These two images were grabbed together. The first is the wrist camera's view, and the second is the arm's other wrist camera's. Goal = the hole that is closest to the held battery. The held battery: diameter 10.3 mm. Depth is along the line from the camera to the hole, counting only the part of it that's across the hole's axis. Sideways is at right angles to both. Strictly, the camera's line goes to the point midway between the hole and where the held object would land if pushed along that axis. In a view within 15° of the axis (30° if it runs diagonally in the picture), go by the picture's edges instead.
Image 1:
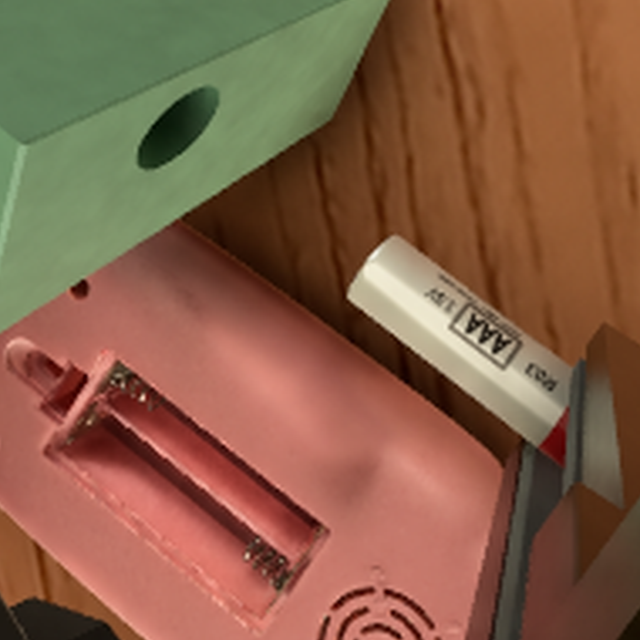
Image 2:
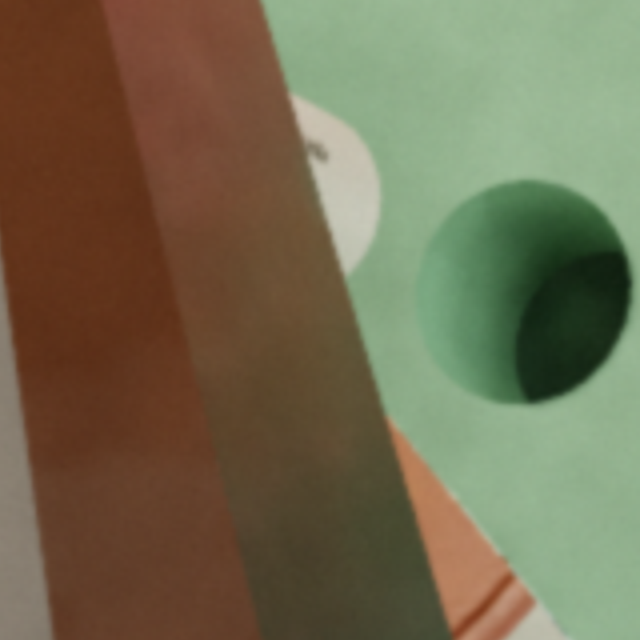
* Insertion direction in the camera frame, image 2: [0.34, 0.34, 0.88]
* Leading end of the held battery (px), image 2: [293, 206]
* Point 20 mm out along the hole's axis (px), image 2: [420, 223]
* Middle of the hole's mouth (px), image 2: [521, 290]
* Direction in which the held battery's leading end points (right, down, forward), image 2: [0.37, 0.29, 0.89]

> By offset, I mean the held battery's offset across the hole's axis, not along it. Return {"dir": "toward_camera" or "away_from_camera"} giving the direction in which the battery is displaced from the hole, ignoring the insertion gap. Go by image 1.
{"dir": "toward_camera"}

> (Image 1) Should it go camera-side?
No.
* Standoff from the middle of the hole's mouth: 34 mm

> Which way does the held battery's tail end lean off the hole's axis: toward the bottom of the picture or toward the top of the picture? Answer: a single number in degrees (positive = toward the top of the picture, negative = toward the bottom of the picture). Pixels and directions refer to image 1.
1

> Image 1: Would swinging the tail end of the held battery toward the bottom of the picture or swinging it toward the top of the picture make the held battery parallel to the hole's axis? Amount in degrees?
1° down
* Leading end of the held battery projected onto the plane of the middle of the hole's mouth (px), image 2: [490, 324]
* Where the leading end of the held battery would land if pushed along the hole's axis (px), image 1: [184, 113]
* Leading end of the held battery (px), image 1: [371, 265]
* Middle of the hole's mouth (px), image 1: [179, 127]
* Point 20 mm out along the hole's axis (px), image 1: [287, 215]

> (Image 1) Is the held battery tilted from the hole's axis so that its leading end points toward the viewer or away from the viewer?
Away

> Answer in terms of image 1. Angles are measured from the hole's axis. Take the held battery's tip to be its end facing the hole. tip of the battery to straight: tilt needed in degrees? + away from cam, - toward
-3°
